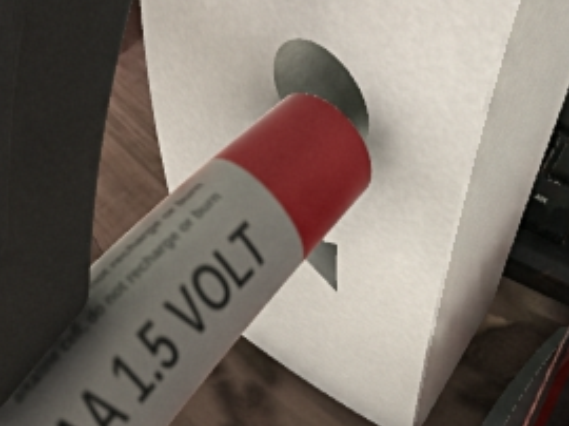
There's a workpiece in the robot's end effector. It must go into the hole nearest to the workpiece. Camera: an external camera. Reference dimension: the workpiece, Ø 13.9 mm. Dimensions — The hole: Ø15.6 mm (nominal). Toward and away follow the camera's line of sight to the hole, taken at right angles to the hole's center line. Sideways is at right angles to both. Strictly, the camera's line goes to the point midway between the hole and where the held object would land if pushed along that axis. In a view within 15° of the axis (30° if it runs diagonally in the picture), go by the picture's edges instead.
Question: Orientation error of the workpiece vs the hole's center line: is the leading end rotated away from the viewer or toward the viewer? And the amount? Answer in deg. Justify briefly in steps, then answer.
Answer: If it were straight, the workpiece would be seen about 55° from end-on
It's seen about 54° from end-on
Its tail end leans 55 - 54 = 1° toward the viewer, so its leading end points away from the viewer
Answer: away, 1°

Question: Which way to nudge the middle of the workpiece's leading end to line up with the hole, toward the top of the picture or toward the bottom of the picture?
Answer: up

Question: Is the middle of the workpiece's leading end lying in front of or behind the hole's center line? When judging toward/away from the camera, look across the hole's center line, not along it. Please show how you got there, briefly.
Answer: Leading end at (332, 137), hole at (318, 97)
Gap along the axis ≈ 3.4 mm
Pushed straight in, it lands at (349, 122)
Its miss has a component of 9.0 px toward the viewer
Scale that way ≈ 4.82 px/mm
Offset = 9.0 / 4.82 = 1.9 mm
Answer: in front
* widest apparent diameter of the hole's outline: 129 px
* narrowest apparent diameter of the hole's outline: 74 px
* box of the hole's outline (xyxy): [273, 39, 369, 152]
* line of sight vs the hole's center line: 53°
